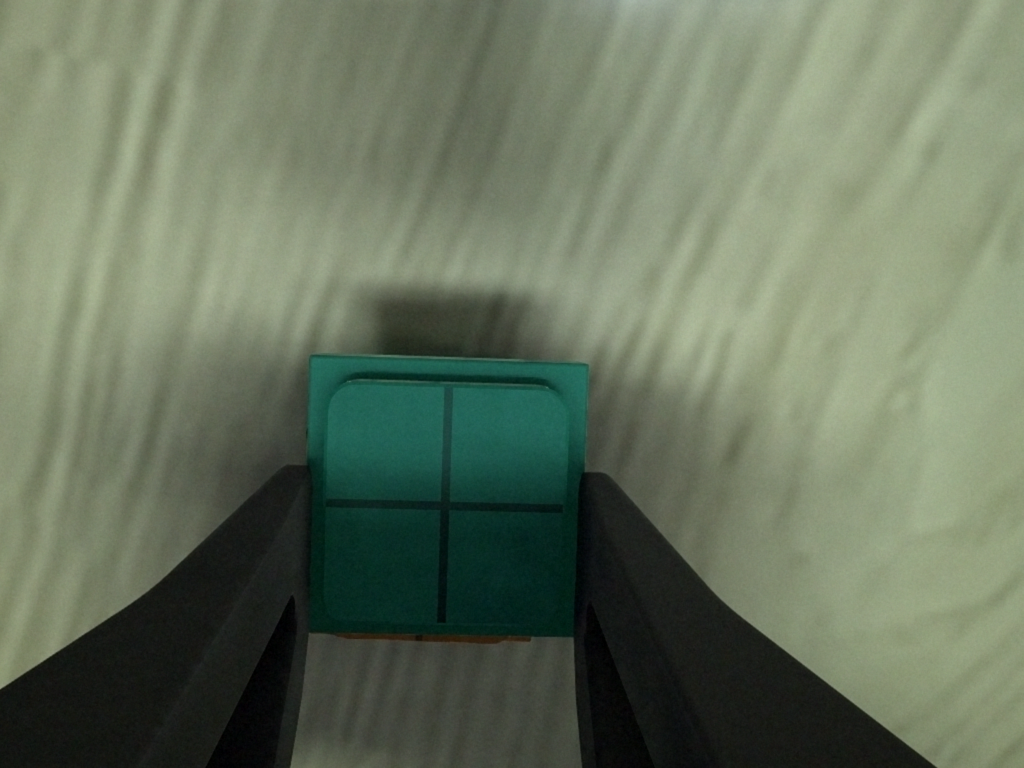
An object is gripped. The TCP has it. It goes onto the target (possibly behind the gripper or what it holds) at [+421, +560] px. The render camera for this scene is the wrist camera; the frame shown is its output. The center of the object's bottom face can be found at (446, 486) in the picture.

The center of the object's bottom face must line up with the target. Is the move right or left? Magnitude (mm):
left, 2.2 mm
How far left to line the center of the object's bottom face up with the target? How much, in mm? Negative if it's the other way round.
2.2
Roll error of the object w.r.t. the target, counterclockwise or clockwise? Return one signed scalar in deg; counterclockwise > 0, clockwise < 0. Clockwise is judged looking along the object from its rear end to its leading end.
1
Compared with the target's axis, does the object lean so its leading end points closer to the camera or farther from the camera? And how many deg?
farther, 19 deg
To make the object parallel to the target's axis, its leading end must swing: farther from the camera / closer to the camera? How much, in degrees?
closer, 19 deg
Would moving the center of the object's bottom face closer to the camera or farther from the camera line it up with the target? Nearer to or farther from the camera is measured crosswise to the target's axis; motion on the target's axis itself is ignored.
farther
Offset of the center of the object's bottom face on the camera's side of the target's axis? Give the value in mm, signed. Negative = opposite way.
14.5
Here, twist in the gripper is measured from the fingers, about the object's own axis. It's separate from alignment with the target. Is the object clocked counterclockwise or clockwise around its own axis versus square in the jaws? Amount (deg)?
0 deg
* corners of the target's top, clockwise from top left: (318, 465), (529, 474), (516, 648), (320, 640)
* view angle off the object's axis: 9 deg
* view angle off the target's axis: 32 deg
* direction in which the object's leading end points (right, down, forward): [-0.05, -0.05, 1.00]
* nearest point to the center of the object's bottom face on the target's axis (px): (418, 584)
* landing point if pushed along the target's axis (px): (448, 465)
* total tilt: 19 deg
